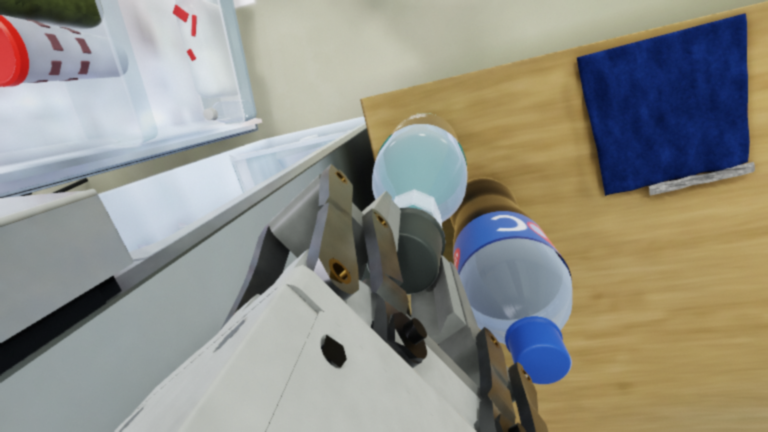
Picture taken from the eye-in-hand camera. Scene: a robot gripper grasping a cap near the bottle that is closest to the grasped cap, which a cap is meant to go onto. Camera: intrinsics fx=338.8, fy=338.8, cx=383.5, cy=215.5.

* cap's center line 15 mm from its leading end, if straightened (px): (407, 253)
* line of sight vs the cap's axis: 29 degrees
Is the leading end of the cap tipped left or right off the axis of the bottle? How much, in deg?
5 degrees right
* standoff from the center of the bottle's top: 3.0 mm
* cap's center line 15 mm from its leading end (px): (404, 254)
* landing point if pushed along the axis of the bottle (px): (409, 237)
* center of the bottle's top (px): (412, 229)
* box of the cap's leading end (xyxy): [375, 207, 445, 270]
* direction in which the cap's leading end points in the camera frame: [0.22, -0.40, 0.89]
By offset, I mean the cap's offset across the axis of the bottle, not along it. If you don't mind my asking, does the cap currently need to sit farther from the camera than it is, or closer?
closer
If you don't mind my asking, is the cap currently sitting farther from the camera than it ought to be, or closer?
farther
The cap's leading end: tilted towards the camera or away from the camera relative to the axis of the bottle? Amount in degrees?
3 degrees towards
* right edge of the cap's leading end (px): (445, 247)
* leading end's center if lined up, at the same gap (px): (412, 232)
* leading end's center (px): (409, 240)
